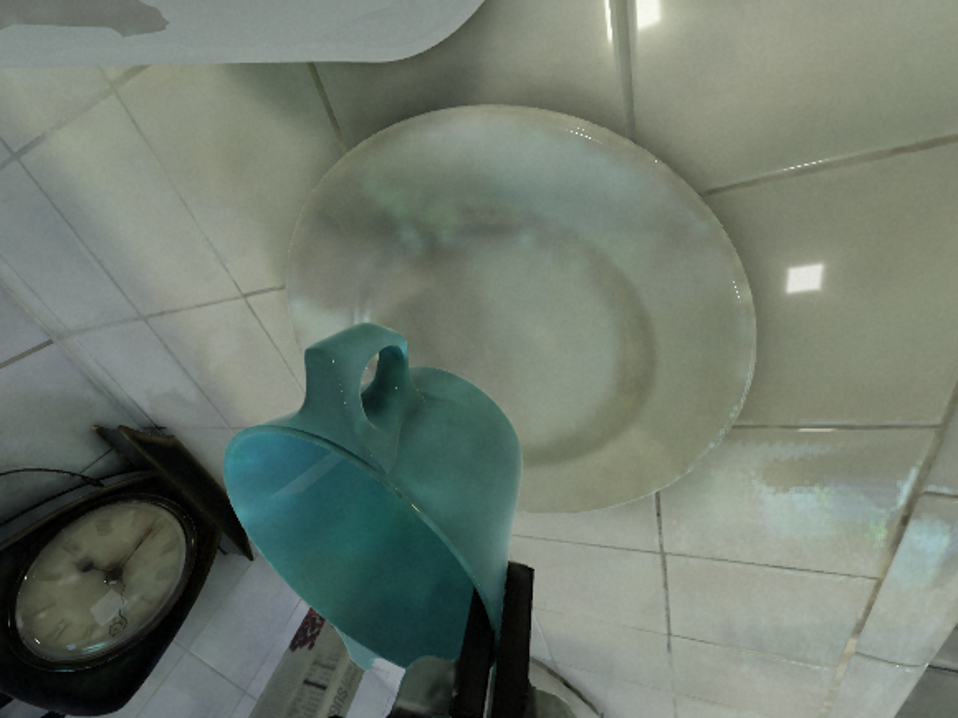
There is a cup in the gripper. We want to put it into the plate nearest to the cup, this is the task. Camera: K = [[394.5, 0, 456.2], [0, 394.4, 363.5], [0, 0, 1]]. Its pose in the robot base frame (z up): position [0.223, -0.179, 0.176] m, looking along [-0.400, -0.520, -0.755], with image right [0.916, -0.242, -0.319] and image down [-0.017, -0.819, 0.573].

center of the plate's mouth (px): (484, 375)
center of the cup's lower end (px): (446, 434)
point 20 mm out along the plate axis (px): (471, 403)
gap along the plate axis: 3.56 cm
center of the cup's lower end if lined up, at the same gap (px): (460, 428)
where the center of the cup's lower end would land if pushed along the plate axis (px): (471, 383)
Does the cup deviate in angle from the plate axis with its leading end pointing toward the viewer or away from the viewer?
away
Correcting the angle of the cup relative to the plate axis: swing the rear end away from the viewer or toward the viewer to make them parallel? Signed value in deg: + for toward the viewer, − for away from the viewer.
-2
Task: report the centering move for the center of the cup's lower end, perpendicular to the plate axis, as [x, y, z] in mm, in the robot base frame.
[7.7, 4.3, 0.0]
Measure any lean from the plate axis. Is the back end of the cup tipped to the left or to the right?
left
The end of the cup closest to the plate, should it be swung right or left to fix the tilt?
It should be swung left.
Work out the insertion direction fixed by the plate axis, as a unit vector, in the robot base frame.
[0.00, 0.00, -1.00]
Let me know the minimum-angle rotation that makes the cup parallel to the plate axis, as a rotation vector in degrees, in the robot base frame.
[7, 7, 0]
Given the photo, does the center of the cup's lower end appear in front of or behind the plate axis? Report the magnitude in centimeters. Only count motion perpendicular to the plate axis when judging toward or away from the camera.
0.77 cm behind
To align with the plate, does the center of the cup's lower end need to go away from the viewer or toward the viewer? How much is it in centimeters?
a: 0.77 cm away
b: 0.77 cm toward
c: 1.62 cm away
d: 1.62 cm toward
b
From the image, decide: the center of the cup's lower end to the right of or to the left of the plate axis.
left
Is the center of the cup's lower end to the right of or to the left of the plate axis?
left
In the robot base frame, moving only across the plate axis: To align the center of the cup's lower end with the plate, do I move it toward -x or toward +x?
+x
